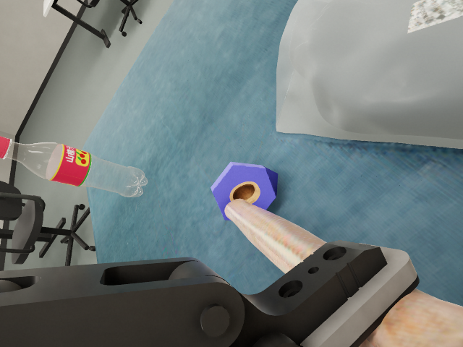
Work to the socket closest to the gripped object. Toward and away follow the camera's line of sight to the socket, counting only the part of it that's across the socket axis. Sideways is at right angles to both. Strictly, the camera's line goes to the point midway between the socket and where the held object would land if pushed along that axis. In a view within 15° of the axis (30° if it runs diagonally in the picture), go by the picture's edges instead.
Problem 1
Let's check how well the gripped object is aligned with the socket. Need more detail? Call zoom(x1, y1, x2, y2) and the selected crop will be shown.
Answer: zoom(190, 170, 290, 270)
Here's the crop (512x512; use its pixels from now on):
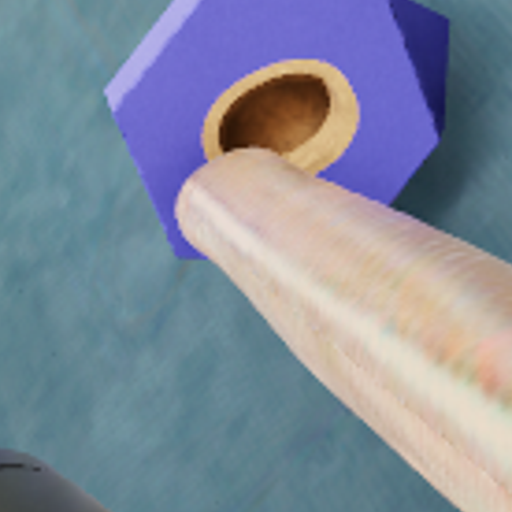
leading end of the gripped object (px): [236, 200]
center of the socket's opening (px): [280, 126]
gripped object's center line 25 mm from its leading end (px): [257, 216]
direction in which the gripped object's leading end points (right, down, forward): [-0.16, 0.00, 0.99]
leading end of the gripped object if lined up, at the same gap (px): [285, 132]
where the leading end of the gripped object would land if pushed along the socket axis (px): [232, 193]
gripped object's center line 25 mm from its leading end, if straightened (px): [259, 244]

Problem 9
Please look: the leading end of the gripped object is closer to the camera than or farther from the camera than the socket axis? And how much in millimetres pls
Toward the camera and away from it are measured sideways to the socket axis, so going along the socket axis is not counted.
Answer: 8 mm farther

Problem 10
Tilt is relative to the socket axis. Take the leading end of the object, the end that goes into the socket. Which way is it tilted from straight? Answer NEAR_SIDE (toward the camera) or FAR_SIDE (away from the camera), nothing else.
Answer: FAR_SIDE

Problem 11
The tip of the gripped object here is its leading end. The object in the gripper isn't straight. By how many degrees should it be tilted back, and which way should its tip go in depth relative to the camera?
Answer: 12.1°, tip toward the camera

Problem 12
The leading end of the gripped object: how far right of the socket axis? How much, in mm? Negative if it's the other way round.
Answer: -17

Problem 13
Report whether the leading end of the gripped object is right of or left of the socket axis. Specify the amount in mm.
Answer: 17 mm left
